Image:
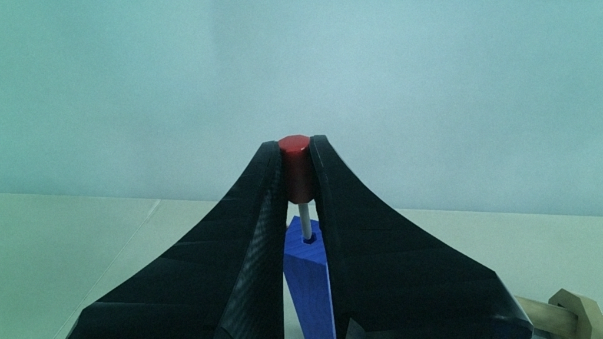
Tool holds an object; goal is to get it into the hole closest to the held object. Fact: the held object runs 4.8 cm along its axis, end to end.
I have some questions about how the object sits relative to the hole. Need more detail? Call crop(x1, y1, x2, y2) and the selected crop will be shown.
crop(240, 170, 340, 270)
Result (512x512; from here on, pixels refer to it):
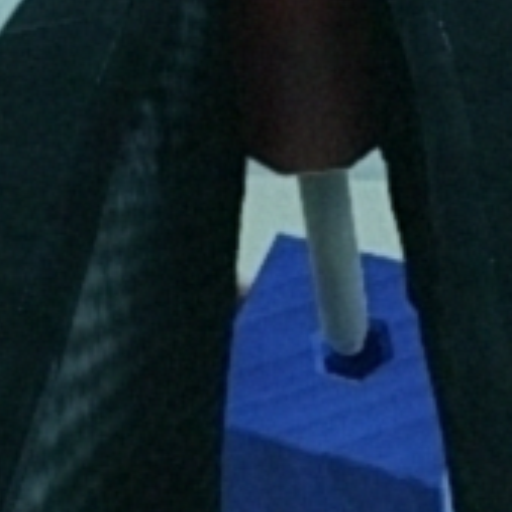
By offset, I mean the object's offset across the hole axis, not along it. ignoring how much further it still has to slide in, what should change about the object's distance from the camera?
make it farther
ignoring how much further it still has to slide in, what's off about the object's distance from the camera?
it's too close
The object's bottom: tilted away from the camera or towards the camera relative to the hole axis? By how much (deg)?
Towards, 9°
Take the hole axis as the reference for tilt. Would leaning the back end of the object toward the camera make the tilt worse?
No
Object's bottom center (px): (348, 348)
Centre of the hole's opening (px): (352, 346)
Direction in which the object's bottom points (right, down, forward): [0.12, 0.86, 0.50]
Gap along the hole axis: 4.8 mm
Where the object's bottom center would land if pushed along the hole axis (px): (353, 379)
